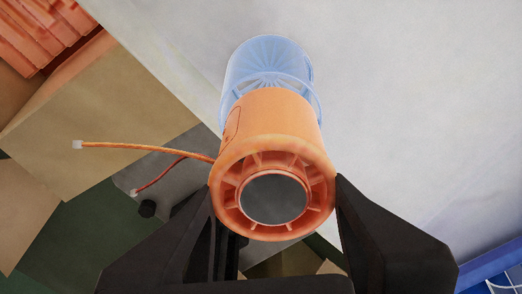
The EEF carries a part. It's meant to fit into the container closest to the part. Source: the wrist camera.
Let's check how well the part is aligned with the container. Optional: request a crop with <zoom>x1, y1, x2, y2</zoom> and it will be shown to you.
<zoom>170, 40, 390, 260</zoom>
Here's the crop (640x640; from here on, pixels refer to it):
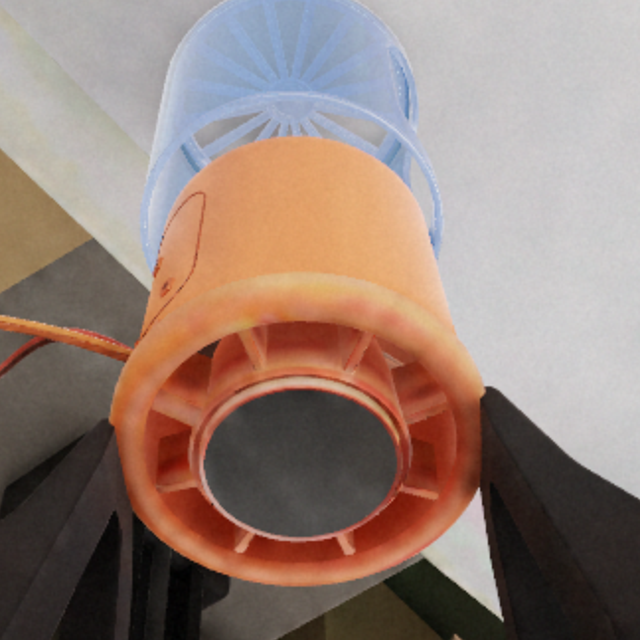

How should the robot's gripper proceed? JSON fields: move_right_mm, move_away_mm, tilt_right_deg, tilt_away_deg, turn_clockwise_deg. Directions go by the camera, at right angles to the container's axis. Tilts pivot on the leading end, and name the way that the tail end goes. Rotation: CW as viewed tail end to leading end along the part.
{"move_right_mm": -0.6, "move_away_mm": -4.2, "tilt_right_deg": 0, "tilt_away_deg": 1, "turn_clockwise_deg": 0}
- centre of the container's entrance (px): [291, 231]
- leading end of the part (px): [295, 255]
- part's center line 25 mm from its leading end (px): [297, 333]
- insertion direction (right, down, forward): [0.01, -0.58, 0.81]
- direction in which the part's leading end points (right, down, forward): [0.01, -0.56, 0.83]
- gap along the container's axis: 1.7 mm
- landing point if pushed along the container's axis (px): [295, 250]
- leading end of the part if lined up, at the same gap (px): [291, 236]
